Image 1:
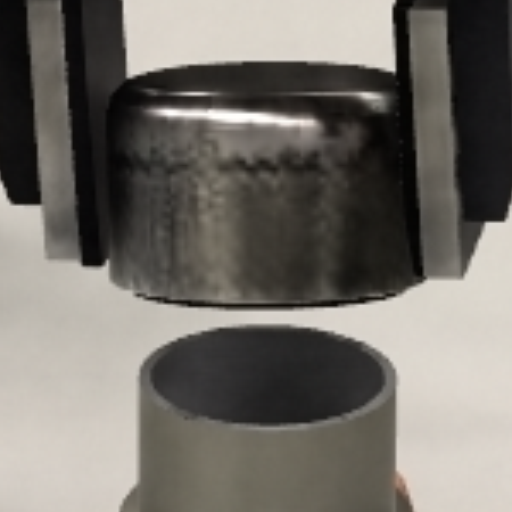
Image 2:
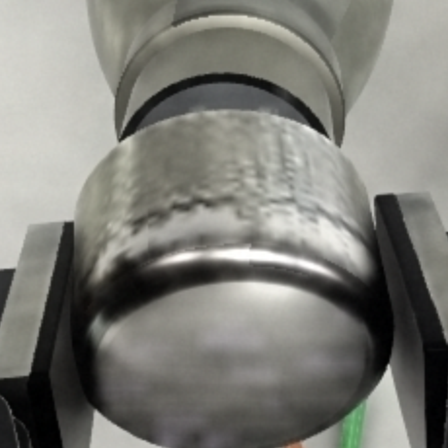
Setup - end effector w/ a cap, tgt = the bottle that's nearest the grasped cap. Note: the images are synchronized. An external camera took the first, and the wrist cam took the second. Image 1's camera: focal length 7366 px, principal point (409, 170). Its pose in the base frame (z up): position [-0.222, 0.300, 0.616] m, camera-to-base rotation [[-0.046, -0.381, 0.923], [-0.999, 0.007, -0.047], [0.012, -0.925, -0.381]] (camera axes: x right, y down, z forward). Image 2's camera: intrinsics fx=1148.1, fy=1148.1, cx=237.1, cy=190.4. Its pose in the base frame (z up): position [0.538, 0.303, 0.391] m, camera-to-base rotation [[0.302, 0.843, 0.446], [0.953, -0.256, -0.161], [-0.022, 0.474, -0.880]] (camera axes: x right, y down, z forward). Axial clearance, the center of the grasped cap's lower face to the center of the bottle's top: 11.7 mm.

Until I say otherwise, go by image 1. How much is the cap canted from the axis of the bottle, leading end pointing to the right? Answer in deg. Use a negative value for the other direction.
1

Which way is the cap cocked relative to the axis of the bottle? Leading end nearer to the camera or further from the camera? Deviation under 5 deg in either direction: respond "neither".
Nearer

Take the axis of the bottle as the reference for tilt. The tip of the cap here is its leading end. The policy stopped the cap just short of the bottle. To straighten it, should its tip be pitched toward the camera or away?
Its tip should be pitched away from the camera.
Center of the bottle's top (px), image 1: (267, 376)
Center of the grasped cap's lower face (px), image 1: (268, 289)
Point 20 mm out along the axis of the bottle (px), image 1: (268, 227)
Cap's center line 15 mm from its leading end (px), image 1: (267, 168)
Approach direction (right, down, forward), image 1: [-0.01, 0.92, 0.38]
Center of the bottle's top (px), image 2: (225, 176)
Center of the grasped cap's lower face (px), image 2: (222, 217)
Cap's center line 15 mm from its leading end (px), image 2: (228, 300)
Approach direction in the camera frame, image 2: [0.02, -0.47, 0.88]
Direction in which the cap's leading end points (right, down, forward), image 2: [-0.06, -0.67, 0.74]
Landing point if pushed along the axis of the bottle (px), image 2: (224, 176)
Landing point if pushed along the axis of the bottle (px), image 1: (268, 376)
